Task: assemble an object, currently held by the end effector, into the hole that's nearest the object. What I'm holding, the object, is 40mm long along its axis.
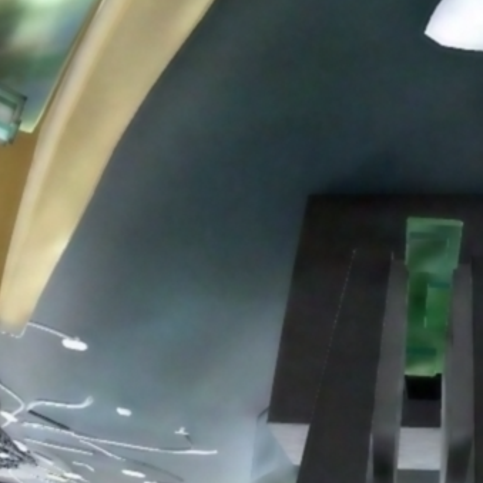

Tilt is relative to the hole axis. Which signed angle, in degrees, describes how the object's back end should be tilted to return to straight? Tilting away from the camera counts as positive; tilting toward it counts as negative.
-8°

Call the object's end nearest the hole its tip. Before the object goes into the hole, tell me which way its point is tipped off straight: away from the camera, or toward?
Toward

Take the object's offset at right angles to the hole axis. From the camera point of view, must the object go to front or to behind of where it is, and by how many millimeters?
To behind, 3.3 mm

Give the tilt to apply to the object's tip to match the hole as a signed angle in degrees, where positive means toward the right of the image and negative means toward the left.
+6°

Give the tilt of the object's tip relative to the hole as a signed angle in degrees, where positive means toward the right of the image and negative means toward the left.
-6°

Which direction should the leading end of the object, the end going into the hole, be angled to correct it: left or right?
right
